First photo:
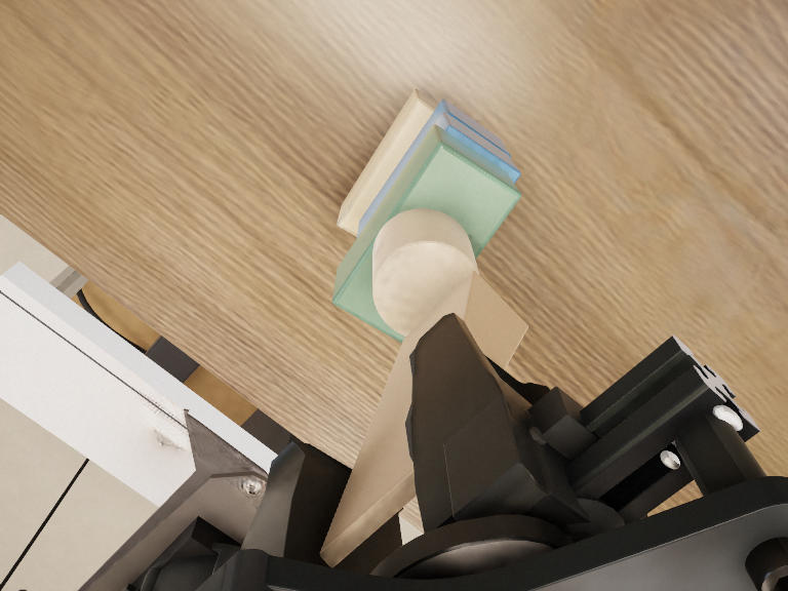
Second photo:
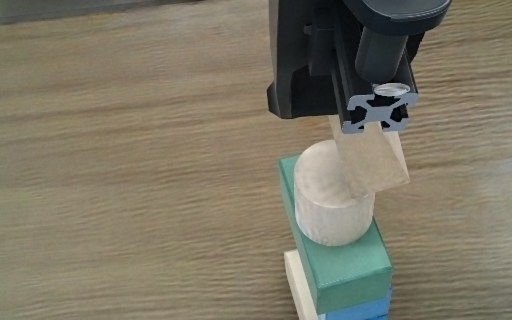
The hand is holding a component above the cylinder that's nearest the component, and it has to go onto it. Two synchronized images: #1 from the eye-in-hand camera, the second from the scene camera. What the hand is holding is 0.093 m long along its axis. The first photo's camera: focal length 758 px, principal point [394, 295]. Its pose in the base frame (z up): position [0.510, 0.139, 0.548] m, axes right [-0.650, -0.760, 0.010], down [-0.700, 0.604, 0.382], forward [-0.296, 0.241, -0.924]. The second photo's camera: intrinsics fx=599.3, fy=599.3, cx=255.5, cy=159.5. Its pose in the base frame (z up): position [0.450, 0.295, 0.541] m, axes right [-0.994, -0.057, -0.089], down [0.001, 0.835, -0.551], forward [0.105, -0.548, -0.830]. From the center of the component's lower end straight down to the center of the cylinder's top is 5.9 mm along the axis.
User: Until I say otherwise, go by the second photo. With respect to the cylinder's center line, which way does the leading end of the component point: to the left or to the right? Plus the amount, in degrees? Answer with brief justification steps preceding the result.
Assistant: Leading end at [371, 158]
10 mm back along its center line: [365, 144]
If it were straight, that would be at [373, 141]
The difference has a component of 7.6 px to the left
At about 3.05 px/mm, that's 7.6 / 3.05 = 2.5 mm
Its rear end leans asin(2.5 / 10) = 14° that way, so its leading end points to the right
Final answer: Right, 14 degrees
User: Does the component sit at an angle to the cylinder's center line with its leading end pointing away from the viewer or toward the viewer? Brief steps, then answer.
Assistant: Leading end at [371, 158]
10 mm back along its center line: [365, 144]
If it were straight, that would be at [373, 141]
The difference has a component of 3.0 px toward the viewer
At about 2.45 px/mm, that's 3.0 / 2.45 = 1.2 mm
Its rear end leans asin(1.2 / 10) = 7° that way, so its leading end points away from the viewer
Final answer: Away
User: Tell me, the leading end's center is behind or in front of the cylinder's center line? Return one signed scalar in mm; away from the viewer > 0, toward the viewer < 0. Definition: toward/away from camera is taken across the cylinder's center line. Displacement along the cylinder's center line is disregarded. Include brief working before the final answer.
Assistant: The second photo: leading end at [371, 158], cylinder at [335, 171]
The first photo: leading end at [463, 329], cylinder at [427, 292]
Let g be the gap along the axis, d the offset away from the second photo's camera, and s the offset to the right in the second photo
s ≈ 12.0 mm
In the second photo it looks 5.1 mm out along the axis: 0.54 g + 0.84 d - 0.04 s = 5.1
In the first photo it looks 10.9 mm out along the axis: 0.38 g - 0.42 d + 0.83 s = 10.9
Solving: g = 5.7 mm, d = 3.0 mm
Final answer: 3.0
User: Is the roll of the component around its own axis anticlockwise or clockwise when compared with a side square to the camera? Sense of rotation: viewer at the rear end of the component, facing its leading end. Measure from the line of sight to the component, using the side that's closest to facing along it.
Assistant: Clockwise
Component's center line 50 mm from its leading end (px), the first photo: [427, 400]
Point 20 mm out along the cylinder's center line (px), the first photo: [431, 323]
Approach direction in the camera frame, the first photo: [-0.01, -0.38, 0.92]
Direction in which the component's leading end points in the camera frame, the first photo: [0.23, -0.24, 0.94]
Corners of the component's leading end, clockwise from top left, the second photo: [338, 131], [389, 117], [406, 186], [351, 199]
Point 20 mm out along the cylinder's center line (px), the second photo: [336, 138]
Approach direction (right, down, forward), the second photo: [0.09, 0.55, 0.83]
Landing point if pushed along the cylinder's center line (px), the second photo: [369, 167]
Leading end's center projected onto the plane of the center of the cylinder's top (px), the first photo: [461, 320]
